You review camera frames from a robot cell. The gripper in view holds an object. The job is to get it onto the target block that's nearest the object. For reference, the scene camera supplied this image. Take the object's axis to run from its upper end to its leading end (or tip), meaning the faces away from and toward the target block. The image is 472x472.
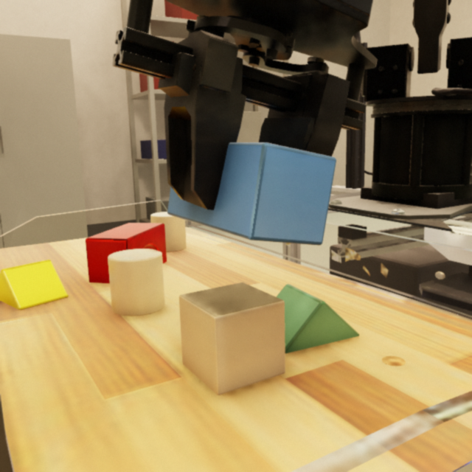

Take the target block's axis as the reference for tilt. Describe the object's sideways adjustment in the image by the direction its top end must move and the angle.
Left, 10.0°

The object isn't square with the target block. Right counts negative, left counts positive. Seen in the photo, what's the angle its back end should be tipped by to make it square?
10.0°

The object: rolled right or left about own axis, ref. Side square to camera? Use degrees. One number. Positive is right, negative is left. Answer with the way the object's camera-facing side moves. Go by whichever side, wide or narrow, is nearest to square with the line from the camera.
32.8

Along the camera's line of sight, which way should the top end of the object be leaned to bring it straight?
Toward the camera

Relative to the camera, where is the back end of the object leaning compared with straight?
Away from the camera

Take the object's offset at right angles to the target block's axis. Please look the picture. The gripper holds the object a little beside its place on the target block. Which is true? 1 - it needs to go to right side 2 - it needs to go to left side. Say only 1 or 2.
2

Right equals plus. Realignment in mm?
-3 mm

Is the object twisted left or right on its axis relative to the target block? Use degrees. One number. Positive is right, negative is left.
0.5

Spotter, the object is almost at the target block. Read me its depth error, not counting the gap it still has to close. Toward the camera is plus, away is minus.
+3 mm

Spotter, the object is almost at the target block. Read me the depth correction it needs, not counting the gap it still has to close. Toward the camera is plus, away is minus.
-3 mm
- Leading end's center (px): [236, 228]
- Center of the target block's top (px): [230, 297]
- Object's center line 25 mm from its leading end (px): [246, 158]
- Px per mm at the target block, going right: 2.7
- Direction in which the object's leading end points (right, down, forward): [-0.14, 0.98, 0.10]
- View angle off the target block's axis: 71.5°
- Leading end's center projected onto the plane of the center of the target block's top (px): [238, 299]
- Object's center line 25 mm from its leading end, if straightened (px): [234, 158]
